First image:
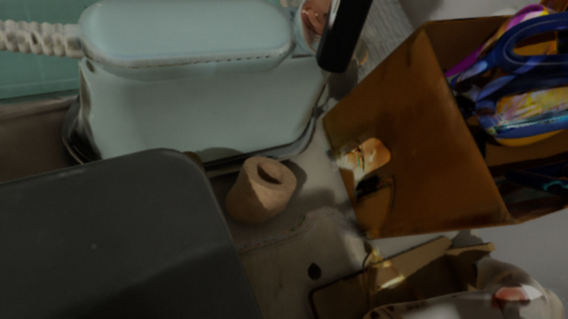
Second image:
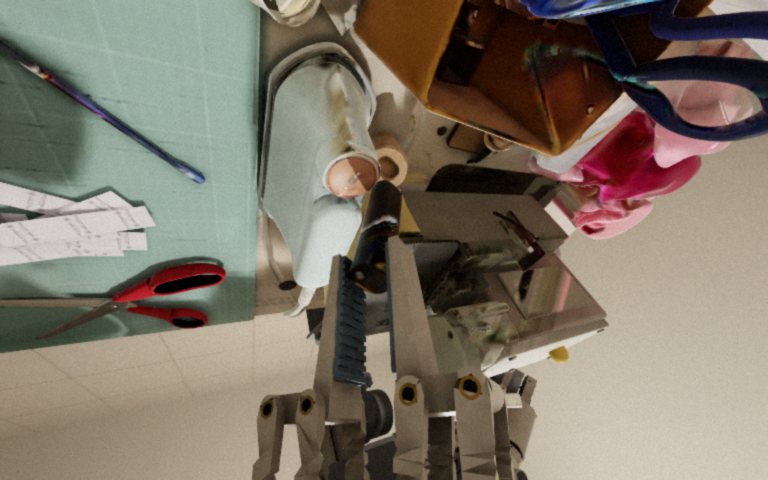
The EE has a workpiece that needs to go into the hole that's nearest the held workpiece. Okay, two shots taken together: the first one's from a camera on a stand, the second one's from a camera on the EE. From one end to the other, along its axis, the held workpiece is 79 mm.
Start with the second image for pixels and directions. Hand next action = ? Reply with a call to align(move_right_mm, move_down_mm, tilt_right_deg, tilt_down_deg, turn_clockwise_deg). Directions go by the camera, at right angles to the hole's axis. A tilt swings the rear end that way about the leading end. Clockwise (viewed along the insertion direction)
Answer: align(-6.7, -1.6, 1, -15, 0)
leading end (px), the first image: (330, 64)
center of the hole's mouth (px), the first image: (270, 172)
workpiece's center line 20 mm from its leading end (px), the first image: (342, 27)
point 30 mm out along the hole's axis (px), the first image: (287, 135)
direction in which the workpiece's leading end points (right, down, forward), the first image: [-0.20, 0.72, 0.66]
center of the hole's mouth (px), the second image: (386, 168)
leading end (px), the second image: (387, 193)
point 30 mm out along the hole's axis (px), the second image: (383, 175)
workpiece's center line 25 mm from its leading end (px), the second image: (383, 214)
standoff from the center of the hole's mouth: 80 mm
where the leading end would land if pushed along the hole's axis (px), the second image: (394, 170)
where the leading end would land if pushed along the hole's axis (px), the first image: (276, 179)

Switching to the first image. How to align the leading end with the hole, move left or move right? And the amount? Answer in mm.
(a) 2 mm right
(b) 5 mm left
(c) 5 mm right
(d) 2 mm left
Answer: b
